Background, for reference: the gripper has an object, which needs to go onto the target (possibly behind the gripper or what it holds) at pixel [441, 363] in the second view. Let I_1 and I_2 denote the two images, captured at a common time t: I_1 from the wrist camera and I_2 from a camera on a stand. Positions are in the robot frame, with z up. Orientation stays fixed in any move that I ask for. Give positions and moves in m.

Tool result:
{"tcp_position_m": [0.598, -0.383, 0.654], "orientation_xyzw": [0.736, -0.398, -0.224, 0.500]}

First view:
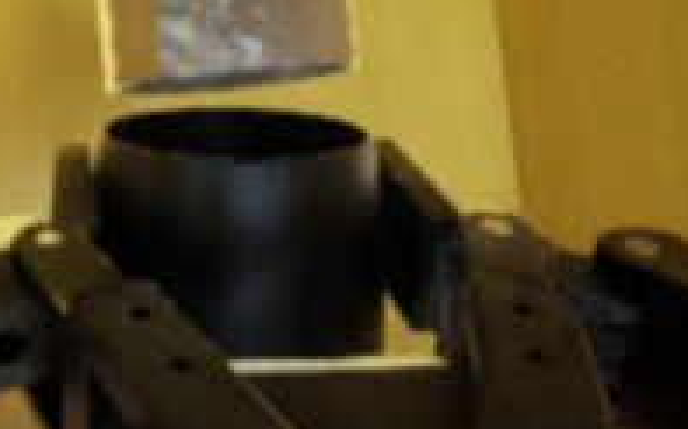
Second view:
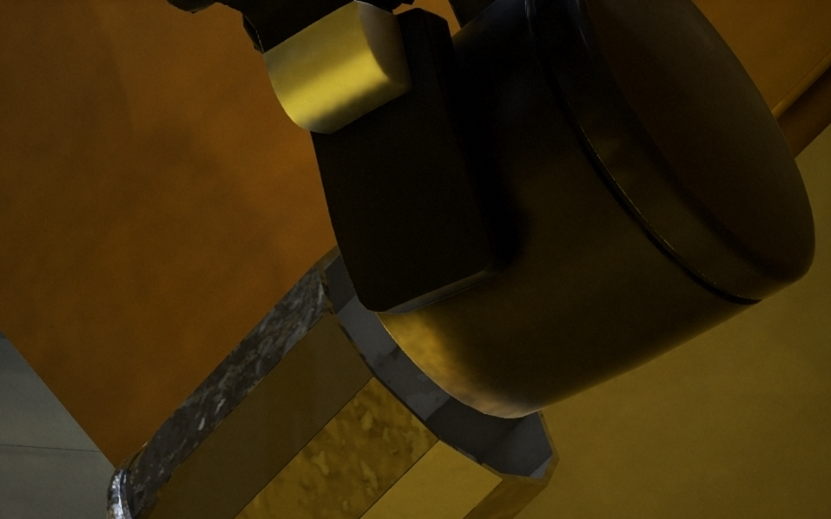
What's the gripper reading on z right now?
0.654 m

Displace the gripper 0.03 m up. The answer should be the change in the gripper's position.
[0.000, 0.000, 0.030]

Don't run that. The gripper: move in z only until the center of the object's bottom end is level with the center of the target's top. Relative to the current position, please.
[0.000, 0.000, -0.010]
